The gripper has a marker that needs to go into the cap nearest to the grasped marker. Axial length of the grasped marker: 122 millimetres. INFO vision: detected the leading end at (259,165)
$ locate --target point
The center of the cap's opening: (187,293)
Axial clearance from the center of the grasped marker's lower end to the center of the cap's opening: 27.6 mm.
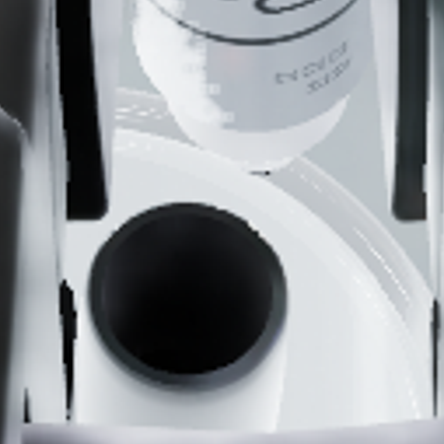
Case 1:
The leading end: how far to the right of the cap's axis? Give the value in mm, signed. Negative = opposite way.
4.0
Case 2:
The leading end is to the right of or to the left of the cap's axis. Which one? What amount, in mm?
Right, 4.0 mm
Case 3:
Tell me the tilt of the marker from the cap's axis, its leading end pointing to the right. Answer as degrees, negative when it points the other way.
4
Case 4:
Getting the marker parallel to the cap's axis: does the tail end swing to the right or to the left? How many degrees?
Right, 4 degrees
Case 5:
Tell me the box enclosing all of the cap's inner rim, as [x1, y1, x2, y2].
[101, 214, 272, 375]
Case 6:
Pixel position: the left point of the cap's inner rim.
(101,282)
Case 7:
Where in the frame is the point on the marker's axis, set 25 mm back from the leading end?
(255,13)
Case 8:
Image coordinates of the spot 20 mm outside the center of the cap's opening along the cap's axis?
(198,199)
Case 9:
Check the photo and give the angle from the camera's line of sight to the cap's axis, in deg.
20 degrees
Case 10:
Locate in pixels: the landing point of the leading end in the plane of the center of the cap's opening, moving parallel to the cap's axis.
(238,299)
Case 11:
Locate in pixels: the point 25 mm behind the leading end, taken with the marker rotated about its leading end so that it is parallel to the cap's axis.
(283,15)
